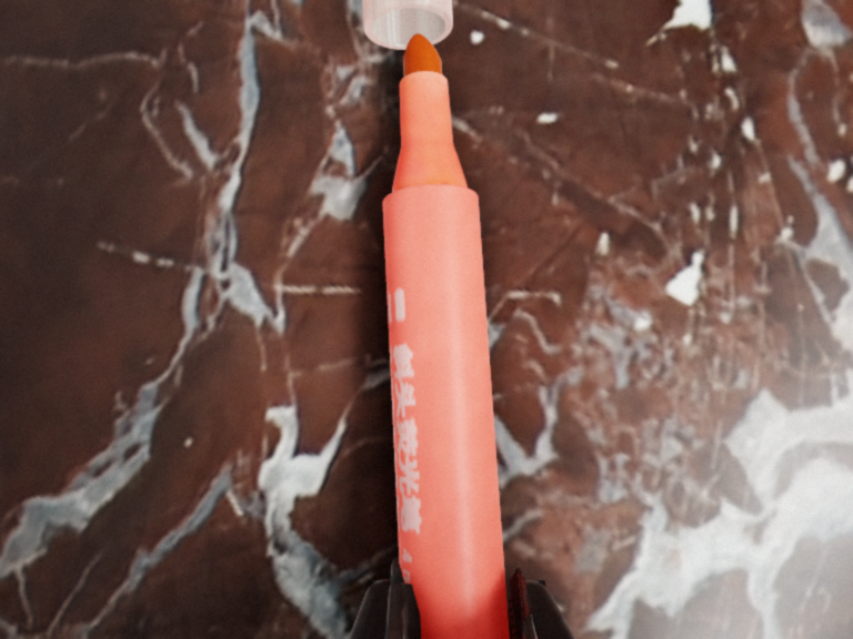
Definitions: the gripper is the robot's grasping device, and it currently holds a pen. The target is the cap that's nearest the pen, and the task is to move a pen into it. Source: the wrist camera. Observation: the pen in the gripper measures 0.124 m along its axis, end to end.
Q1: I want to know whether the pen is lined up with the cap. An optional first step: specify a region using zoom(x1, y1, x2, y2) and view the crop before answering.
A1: zoom(320, 0, 560, 240)
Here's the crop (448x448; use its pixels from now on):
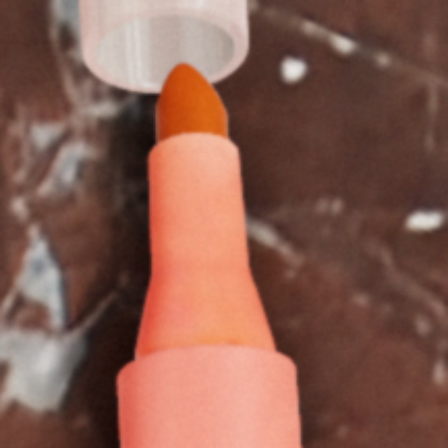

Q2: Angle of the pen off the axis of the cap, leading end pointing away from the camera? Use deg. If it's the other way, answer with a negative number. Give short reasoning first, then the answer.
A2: Leading end at (188, 77)
30 mm back along its center line: (208, 417)
If it were straight, that would be at (209, 422)
The difference has a component of 4.1 px towards the camera
At about 2.72 px/mm, that's 4.1 / 2.72 = 1.5 mm
Its rear end leans asin(1.5 / 30) = 3° that way, so its leading end points away from the camera
=> 3

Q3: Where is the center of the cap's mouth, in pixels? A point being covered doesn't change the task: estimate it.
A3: (165, 53)

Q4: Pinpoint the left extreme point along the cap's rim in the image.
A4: (99, 57)

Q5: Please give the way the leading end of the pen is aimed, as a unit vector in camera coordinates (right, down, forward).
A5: [-0.06, -0.99, 0.13]

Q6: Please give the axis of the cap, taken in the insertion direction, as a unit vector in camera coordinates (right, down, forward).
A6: [-0.06, -0.99, 0.08]

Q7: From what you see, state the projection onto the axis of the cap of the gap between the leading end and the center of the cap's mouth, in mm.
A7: 2.4
